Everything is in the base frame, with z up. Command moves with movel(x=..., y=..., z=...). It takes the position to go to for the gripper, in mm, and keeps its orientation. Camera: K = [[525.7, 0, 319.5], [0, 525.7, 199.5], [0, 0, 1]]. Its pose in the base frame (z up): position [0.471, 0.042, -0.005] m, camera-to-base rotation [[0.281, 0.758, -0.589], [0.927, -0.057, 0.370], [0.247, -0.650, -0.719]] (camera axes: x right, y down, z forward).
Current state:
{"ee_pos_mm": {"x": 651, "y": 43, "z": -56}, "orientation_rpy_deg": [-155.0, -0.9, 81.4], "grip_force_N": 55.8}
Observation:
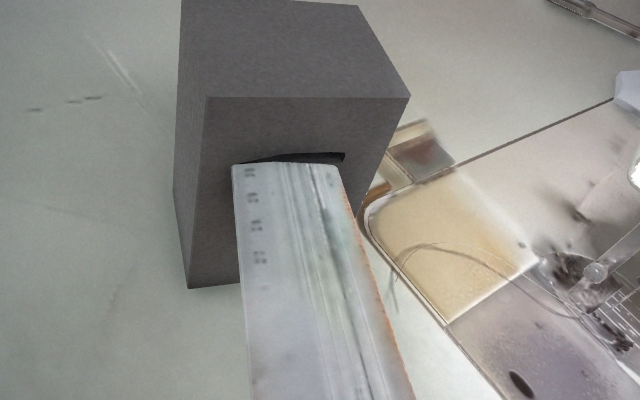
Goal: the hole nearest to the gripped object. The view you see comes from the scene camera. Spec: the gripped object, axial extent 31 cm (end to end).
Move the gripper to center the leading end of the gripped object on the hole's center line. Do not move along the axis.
movel(x=651, y=47, z=-57)
